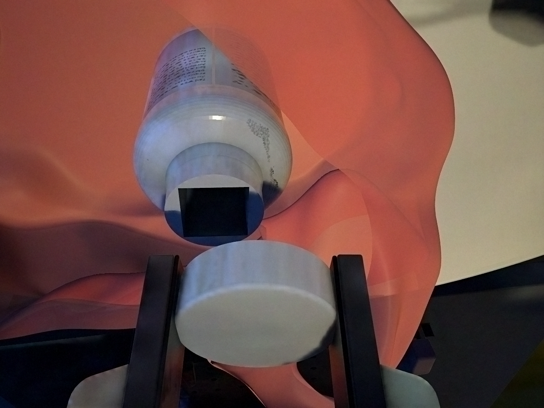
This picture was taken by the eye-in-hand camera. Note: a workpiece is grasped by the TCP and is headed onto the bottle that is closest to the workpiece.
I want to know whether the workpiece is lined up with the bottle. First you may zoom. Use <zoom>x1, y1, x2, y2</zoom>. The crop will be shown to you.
<zoom>120, 50, 430, 360</zoom>
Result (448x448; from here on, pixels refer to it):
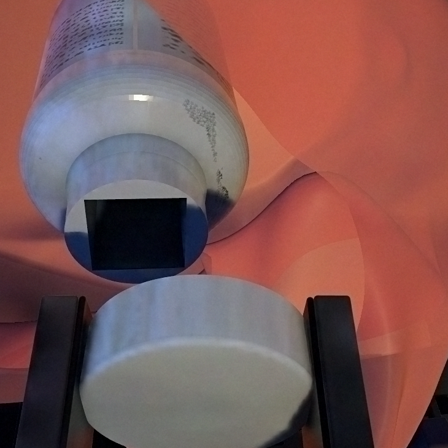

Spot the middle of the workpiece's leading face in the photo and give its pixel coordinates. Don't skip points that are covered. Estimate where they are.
[199, 345]

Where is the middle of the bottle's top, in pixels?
[137, 236]

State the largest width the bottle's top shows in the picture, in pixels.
144 px

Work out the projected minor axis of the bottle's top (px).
103 px

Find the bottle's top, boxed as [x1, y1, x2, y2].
[64, 180, 207, 283]

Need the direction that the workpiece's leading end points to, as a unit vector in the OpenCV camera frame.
[-0.01, -0.71, 0.71]

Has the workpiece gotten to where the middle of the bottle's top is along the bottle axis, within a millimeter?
no

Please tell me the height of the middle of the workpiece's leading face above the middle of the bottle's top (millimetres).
31 mm

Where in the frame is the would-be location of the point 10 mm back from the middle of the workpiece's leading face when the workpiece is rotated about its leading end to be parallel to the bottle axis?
[203, 395]

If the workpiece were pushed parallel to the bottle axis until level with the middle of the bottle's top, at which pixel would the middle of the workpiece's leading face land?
[188, 226]

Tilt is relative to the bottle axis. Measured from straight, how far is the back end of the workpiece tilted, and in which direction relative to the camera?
3°, away from the camera

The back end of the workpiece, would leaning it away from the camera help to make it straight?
No

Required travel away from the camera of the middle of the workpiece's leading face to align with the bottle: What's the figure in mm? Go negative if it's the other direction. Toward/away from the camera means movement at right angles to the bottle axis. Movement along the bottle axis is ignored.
+2

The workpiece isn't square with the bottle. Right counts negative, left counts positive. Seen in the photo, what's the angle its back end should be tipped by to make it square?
-5°

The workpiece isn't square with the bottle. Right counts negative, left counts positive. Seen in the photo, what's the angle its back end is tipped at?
5°
